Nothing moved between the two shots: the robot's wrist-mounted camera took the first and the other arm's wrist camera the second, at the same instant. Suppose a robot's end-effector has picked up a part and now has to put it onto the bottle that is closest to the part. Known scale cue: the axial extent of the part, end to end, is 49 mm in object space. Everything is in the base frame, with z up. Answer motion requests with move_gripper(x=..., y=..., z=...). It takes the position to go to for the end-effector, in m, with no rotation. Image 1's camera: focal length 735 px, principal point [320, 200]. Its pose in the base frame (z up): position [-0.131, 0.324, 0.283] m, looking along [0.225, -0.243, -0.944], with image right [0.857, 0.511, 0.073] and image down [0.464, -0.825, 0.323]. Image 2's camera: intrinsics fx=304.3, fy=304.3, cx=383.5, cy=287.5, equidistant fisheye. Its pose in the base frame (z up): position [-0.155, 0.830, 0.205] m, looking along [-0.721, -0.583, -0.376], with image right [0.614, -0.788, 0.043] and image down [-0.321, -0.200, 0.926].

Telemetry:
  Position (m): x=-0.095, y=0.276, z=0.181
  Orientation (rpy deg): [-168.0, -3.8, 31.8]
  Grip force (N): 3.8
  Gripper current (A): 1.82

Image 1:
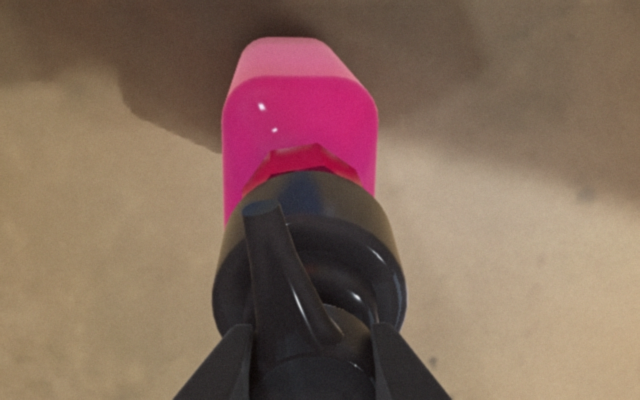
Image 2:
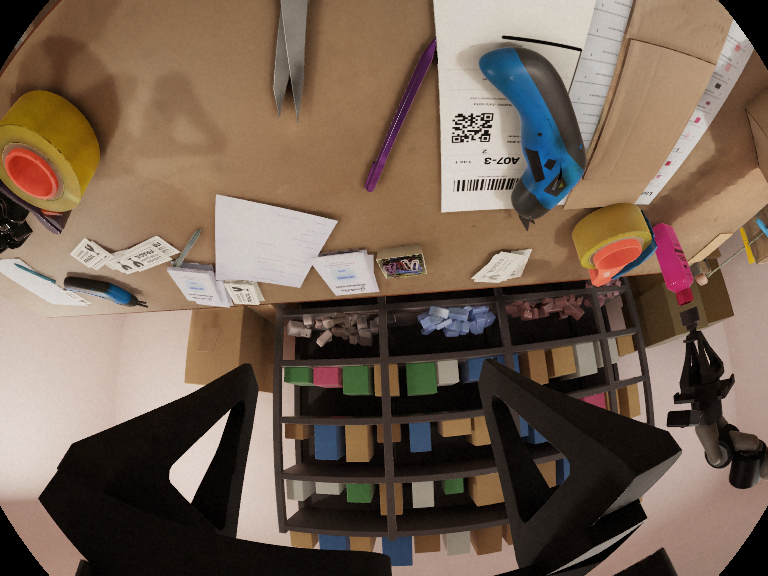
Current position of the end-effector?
x=-0.095, y=0.276, z=0.181
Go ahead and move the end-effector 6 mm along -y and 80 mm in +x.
move_gripper(x=-0.015, y=0.270, z=0.181)
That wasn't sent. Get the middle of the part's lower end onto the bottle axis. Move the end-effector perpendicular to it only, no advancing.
move_gripper(x=-0.095, y=0.277, z=0.181)
